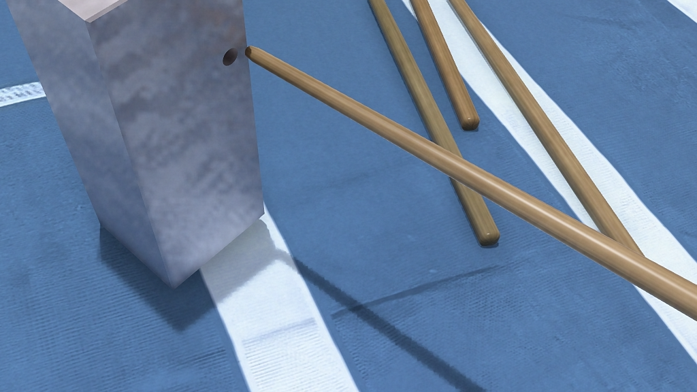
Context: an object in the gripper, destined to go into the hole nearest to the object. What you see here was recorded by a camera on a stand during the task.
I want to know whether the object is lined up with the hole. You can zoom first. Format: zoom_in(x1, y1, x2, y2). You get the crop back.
zoom_in(200, 0, 340, 140)
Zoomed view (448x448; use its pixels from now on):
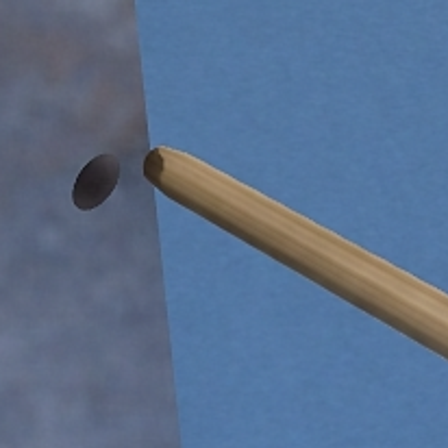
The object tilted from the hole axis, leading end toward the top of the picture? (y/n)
no
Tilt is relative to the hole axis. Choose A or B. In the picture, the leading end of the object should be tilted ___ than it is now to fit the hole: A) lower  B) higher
B
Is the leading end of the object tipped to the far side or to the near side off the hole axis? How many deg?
1° to the near side
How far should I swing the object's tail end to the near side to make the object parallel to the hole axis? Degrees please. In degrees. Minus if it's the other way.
+1
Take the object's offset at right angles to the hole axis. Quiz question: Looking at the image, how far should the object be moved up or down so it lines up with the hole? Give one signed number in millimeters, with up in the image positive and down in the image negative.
-3.9 mm
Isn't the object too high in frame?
Yes
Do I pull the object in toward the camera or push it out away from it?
Pull it in toward the camera, 2.7 mm.
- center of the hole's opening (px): x=96, y=182
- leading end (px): x=150, y=160
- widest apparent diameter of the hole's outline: 64 px
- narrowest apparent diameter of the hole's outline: 38 px
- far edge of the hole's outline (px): x=111, y=192
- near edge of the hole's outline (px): x=80, y=171
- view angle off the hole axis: 55°
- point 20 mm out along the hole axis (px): x=275, y=309
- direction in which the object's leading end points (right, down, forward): [-0.79, -0.49, 0.36]
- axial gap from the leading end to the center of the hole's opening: 1.2 mm
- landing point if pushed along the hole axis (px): x=140, y=152
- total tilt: 5°
